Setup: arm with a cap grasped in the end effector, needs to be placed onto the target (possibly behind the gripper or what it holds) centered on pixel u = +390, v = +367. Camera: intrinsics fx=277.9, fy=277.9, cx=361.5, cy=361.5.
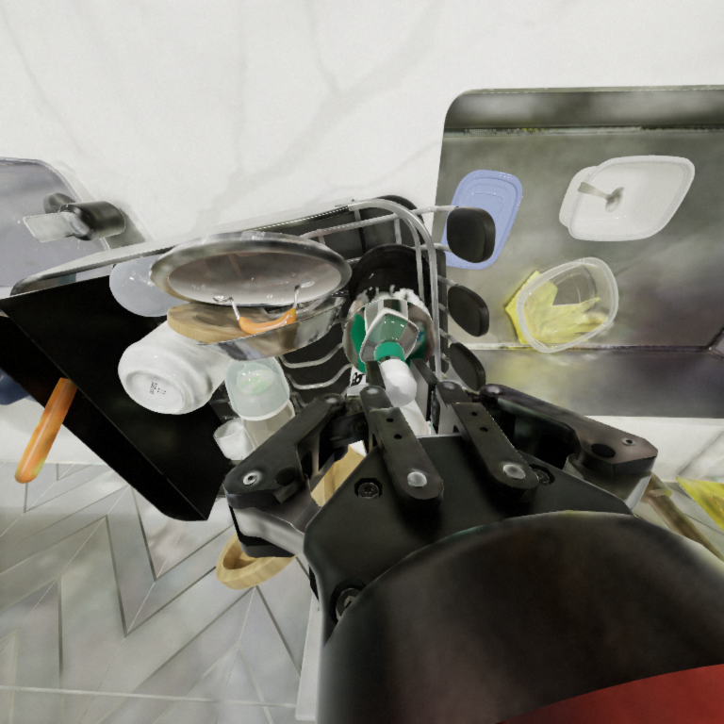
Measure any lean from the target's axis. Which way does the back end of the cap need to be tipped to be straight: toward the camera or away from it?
The back end needs to be tipped away from the camera.

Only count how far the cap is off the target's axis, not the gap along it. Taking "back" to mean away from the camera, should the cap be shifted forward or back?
forward

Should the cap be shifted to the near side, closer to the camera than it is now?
Yes

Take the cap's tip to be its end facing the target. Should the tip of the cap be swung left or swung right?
It should be swung right.

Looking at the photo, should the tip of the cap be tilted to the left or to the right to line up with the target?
To the right.

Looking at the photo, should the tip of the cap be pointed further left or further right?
It should be pointed further right.
